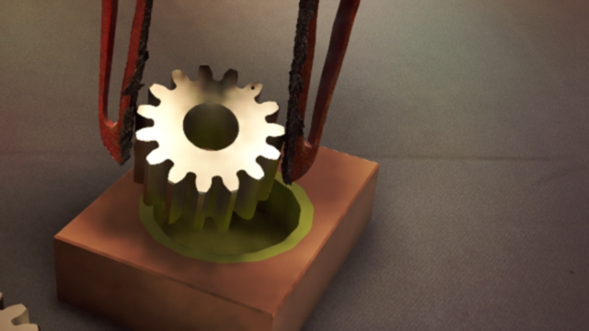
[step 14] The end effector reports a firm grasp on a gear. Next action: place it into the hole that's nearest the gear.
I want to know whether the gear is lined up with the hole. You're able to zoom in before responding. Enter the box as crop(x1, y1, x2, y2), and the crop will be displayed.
crop(80, 0, 390, 310)
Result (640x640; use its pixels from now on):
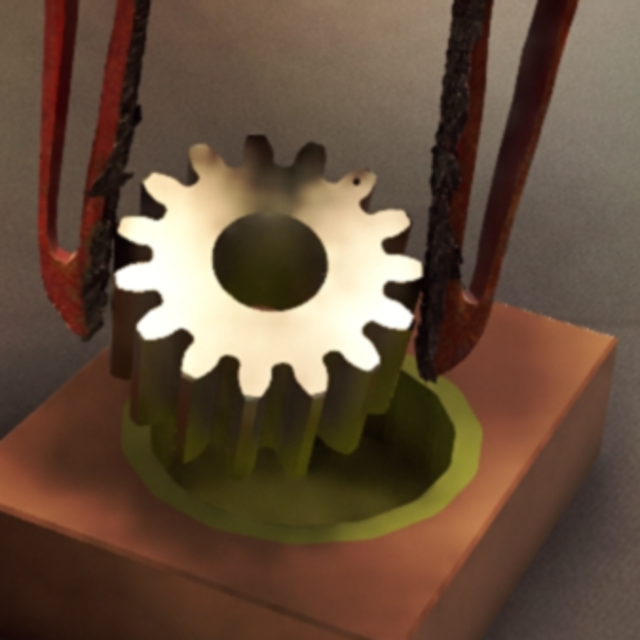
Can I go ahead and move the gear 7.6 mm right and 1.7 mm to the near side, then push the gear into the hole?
Not yet. Swing the gear's tail end 4° left and 27° to the far side, pivoting on its bottom. Then make that move, and push it straight in.
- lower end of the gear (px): (255, 351)
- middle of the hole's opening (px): (303, 428)
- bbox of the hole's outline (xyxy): [149, 344, 453, 524]
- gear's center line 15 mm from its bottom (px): (263, 299)
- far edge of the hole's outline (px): (305, 344)
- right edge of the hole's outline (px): (456, 435)
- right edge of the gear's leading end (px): (398, 362)
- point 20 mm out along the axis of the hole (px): (309, 315)
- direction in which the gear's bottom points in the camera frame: [-0.17, 0.48, 0.86]
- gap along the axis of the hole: 12.4 mm
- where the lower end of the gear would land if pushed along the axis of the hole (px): (252, 420)
